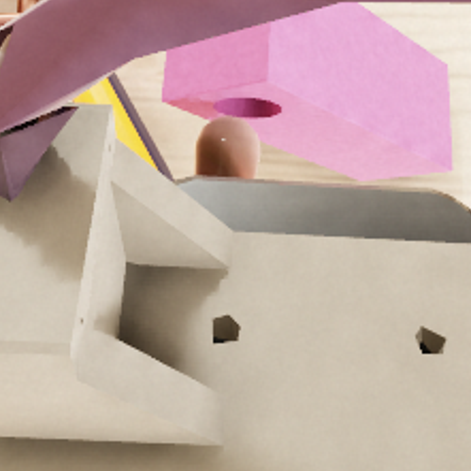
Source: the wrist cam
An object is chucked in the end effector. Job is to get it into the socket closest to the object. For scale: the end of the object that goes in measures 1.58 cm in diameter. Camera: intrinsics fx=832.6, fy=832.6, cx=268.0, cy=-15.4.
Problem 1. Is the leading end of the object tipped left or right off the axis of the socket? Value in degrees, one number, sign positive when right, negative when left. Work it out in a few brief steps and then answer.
Leading end at (229, 118)
10 mm back along its center line: (227, 157)
If it were straight, that would be at (226, 159)
The difference has a component of 0.7 px right
At about 4.22 px/mm, that's 0.7 / 4.22 = 0.2 mm
Its back end leans asin(0.2 / 10) = 1° that way, so its leading end points left
=> -1
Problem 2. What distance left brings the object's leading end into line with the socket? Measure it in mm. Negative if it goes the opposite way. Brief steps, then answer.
Leading end at (229, 118), socket at (247, 108)
Gap along the axis ≈ 2.8 mm
Pushed straight in, it lands at (230, 107)
Its miss has a component of 17.1 px left
Scale that way ≈ 4.09 px/mm
Offset = 17.1 / 4.09 = 4.2 mm
=> -4.2
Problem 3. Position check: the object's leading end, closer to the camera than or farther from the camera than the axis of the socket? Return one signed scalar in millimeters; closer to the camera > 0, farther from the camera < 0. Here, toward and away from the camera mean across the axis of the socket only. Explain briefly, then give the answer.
Leading end at (229, 118), socket at (247, 108)
Gap along the axis ≈ 2.8 mm
Pushed straight in, it lands at (230, 107)
Its miss has a component of 0.0 px closer to the camera
Scale that way ≈ 1.22 px/mm
Offset = 0.0 / 1.22 = 0.0 mm
=> 0.0
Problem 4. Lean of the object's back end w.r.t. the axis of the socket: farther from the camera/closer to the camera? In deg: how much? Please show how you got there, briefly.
Leading end at (229, 118)
10 mm back along its center line: (227, 157)
If it were straight, that would be at (226, 159)
The difference has a component of 1.2 px closer to the camera
At about 1.02 px/mm, that's 1.2 / 1.02 = 1.2 mm
Its back end leans asin(1.2 / 10) = 7° that way, so its leading end points farther from the camera
=> 7° closer
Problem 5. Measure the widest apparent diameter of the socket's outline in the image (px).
69
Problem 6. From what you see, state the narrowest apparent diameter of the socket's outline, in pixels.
21
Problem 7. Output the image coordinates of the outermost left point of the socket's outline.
(212, 106)
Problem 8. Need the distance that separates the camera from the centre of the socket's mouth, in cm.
20.6 cm
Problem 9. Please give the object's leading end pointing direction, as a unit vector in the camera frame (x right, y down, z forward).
[0.03, -0.84, 0.54]
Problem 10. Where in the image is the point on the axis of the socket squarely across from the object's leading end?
(246, 119)
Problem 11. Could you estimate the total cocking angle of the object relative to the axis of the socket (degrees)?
7
